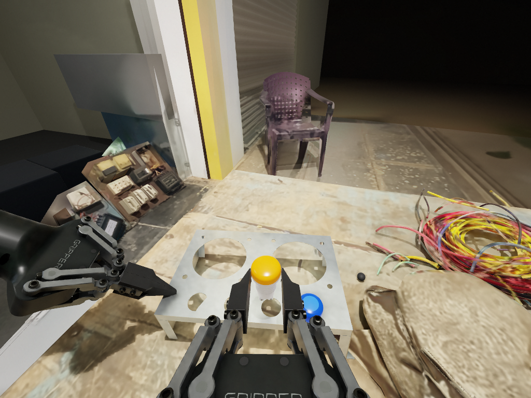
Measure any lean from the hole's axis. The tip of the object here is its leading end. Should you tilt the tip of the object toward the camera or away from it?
toward

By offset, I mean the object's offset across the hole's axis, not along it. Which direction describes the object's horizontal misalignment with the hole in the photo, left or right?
Left
